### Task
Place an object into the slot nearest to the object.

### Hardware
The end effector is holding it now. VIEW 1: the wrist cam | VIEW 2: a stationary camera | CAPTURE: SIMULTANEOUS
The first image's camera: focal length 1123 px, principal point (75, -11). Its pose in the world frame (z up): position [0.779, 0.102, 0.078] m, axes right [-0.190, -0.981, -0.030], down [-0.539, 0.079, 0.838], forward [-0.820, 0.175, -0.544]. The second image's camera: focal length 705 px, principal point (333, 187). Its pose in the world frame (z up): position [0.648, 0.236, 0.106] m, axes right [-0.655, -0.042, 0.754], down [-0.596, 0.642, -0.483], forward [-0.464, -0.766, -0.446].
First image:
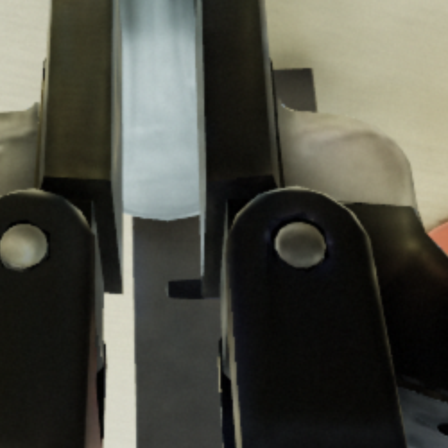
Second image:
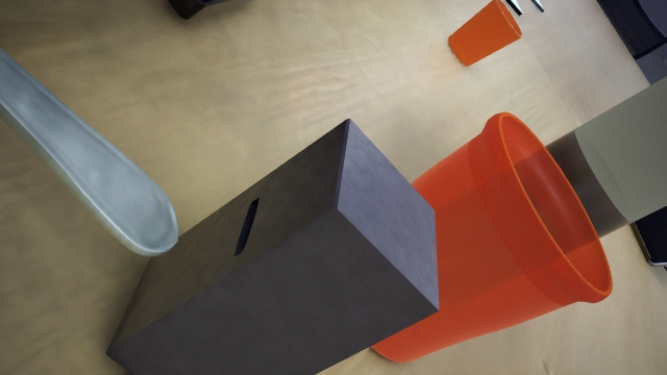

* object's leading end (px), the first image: (166, 213)
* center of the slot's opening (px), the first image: (225, 288)
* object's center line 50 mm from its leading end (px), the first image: (162, 97)
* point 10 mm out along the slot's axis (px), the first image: (226, 270)
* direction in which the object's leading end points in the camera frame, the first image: [0.08, 0.50, 0.86]
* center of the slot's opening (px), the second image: (247, 225)
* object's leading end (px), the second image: (173, 243)
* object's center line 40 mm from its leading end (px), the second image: (36, 113)
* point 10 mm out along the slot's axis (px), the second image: (217, 197)
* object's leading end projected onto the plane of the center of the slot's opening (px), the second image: (207, 273)
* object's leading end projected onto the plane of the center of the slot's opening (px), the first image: (167, 235)
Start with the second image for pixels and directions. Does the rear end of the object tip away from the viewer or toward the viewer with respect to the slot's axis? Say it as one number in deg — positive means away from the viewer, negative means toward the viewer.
-2
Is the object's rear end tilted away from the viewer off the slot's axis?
no
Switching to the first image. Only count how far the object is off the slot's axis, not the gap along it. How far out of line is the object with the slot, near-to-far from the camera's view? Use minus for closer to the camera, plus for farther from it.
+10 mm
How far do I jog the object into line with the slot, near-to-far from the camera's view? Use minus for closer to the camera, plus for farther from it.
-10 mm
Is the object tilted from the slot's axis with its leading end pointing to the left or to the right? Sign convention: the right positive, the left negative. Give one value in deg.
-1
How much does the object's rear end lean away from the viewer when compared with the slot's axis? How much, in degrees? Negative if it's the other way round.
-3
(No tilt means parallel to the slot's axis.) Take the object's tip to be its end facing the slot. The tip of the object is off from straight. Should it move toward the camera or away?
toward
